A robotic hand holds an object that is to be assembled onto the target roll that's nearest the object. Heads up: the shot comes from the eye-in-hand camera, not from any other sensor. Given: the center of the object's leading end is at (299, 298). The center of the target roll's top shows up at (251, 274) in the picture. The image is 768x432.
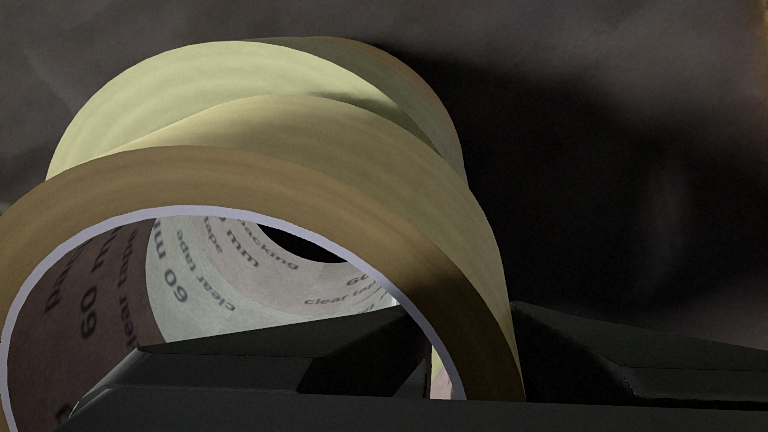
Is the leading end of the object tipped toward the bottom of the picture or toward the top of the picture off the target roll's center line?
up
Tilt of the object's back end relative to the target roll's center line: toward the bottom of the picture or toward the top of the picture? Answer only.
down
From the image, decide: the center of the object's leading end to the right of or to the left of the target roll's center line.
right
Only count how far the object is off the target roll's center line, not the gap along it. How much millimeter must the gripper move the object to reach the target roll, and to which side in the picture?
14.1 mm to the left
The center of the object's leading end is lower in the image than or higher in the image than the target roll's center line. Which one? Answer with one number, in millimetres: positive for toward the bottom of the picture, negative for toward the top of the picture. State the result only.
2.4
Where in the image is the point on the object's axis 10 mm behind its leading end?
(287, 320)
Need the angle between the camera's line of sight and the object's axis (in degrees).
32
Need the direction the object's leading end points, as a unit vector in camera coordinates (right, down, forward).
[0.12, -0.35, 0.93]
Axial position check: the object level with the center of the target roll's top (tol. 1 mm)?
no
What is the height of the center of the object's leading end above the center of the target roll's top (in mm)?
7.7
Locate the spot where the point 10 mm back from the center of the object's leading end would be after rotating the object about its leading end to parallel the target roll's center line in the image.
(288, 318)
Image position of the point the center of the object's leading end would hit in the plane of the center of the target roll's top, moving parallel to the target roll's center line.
(306, 285)
